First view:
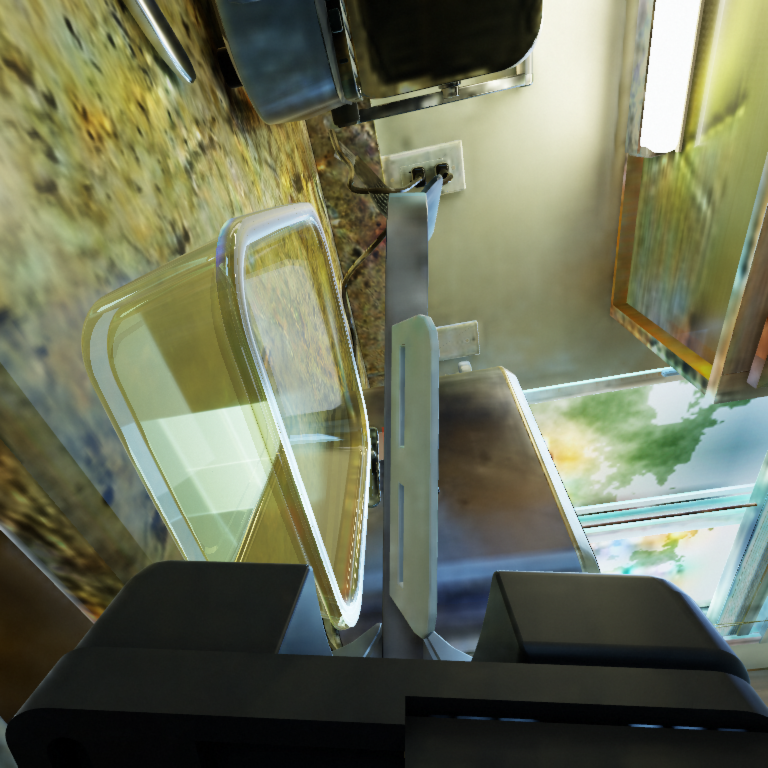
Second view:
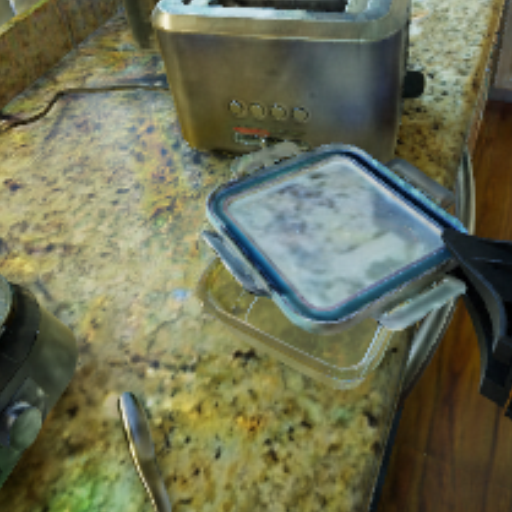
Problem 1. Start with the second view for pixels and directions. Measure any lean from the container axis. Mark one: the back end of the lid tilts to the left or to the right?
right
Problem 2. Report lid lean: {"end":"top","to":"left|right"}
{"end":"top","to":"right"}
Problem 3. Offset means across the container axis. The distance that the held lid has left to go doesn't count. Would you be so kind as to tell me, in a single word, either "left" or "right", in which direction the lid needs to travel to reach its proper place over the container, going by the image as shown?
left
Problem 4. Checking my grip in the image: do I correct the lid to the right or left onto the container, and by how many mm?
Left, 17.8 mm
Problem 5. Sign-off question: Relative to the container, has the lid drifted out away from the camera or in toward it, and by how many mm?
Out away from the camera, 19.1 mm
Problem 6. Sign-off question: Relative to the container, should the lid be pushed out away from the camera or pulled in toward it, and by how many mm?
In toward the camera, 19.1 mm
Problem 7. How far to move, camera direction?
19.1 mm toward the camera.
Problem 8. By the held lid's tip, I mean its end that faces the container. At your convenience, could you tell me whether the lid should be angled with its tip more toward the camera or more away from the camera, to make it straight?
Away
